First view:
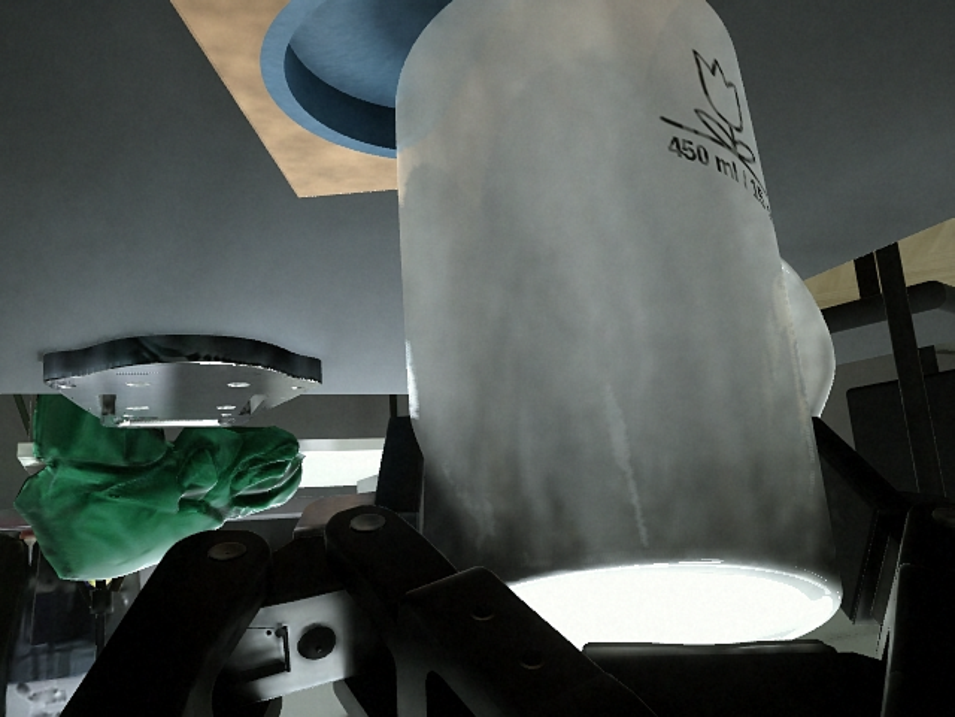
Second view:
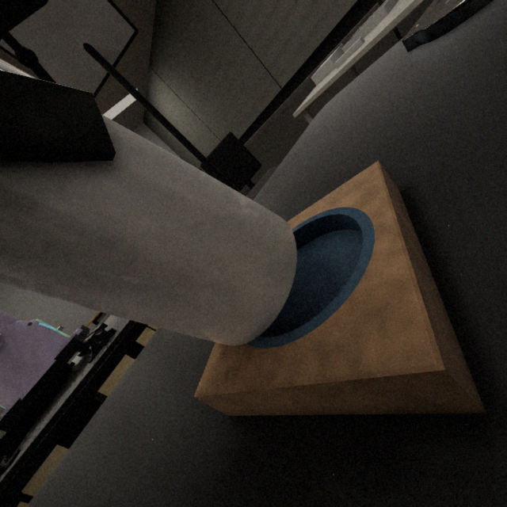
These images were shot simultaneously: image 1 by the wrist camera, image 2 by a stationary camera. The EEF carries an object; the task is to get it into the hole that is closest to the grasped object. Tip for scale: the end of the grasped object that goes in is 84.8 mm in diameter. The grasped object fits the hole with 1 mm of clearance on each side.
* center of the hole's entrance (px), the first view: [454, 76]
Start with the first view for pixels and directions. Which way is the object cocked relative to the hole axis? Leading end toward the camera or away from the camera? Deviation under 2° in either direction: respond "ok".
away
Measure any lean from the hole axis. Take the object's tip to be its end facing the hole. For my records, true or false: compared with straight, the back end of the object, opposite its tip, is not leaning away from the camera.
True
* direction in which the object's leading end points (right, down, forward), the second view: [0.74, 0.37, 0.57]
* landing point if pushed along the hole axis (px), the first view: [559, 60]
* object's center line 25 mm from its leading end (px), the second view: [211, 261]
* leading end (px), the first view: [564, 111]
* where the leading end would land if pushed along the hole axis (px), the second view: [260, 288]
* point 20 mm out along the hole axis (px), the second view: [269, 247]
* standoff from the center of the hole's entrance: 14.5 mm
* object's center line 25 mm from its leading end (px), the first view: [573, 183]
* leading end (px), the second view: [244, 275]
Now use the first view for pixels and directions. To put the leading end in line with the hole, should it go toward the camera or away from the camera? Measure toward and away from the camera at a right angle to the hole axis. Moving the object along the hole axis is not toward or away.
away
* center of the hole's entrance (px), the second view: [293, 269]
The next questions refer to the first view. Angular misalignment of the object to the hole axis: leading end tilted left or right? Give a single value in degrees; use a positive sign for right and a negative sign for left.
0
